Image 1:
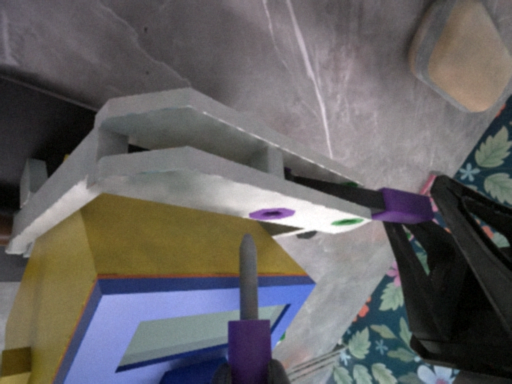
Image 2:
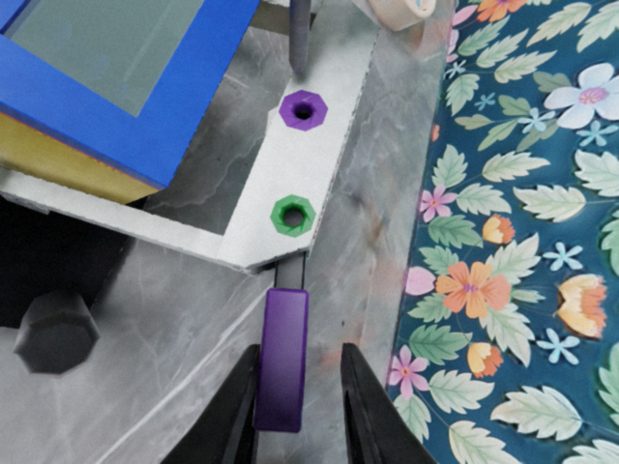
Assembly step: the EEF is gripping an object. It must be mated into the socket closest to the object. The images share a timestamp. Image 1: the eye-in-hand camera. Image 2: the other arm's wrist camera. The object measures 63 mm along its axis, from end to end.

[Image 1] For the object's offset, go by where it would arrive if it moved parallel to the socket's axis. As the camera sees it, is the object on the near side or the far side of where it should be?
the near side
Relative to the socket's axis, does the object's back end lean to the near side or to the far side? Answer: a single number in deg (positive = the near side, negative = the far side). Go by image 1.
5.6
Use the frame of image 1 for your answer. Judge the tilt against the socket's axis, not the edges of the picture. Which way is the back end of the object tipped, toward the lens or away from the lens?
Toward the lens
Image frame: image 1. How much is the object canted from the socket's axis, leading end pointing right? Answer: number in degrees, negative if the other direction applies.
1.4
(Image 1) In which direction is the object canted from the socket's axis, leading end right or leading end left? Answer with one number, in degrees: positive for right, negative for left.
1.4
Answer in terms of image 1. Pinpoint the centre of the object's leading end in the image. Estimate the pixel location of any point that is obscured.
x=247, y=234
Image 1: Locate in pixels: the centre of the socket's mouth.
x=271, y=214
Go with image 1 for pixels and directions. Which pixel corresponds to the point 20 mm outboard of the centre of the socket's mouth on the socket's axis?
x=276, y=269
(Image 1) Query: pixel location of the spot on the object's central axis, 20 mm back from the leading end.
x=248, y=293
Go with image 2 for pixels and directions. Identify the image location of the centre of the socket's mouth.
x=303, y=110
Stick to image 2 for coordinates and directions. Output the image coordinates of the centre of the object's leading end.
x=297, y=72
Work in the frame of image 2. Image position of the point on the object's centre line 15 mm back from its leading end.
x=299, y=29
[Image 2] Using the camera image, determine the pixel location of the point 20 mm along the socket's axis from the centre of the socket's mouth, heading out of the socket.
x=302, y=63
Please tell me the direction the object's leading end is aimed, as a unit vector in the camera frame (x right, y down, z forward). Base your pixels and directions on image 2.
[-0.08, 0.35, 0.93]
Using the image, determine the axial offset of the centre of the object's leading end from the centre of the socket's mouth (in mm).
7.3
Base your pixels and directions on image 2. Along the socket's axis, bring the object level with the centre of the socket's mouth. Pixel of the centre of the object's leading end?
x=297, y=88
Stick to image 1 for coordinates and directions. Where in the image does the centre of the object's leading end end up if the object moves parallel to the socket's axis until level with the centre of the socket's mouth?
x=246, y=214
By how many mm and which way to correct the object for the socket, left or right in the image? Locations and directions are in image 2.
1.9 mm right
